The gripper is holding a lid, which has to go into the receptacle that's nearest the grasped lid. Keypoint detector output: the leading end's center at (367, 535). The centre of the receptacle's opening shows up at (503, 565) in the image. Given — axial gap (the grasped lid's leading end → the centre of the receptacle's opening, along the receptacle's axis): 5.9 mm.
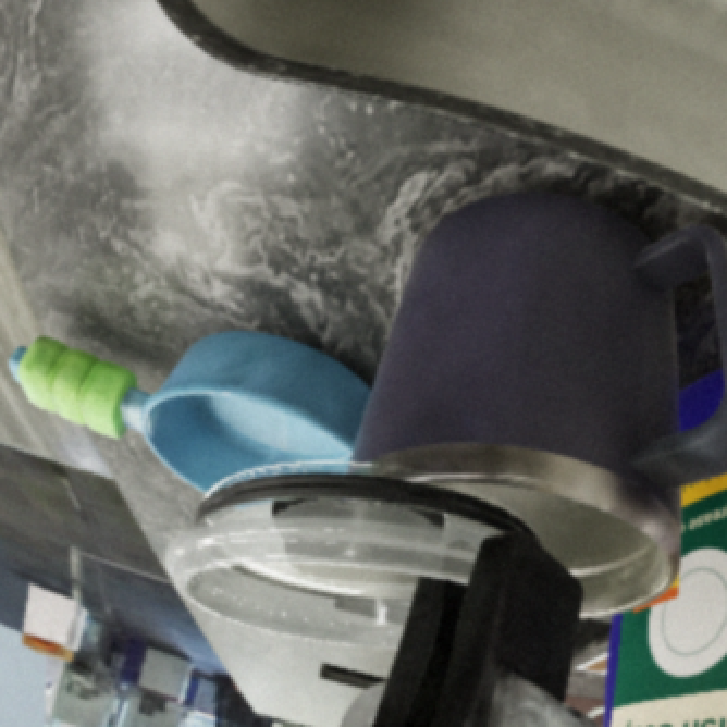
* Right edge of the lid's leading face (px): (535, 546)
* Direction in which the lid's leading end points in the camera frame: [0.05, -0.90, 0.43]
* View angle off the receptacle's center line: 68°
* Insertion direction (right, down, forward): [0.18, -0.86, 0.49]
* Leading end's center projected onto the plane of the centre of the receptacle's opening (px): (373, 512)
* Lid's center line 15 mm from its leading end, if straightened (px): (352, 595)
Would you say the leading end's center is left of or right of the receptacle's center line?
Left
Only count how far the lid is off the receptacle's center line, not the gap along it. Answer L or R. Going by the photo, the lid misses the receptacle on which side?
L
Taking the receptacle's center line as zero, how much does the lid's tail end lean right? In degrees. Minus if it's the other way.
8
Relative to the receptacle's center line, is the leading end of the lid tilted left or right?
Left
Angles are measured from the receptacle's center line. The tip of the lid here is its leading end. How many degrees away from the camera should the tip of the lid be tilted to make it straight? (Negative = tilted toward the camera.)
4°
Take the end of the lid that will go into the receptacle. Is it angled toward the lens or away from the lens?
Toward the lens
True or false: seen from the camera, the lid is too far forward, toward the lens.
True
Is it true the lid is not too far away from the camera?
Yes
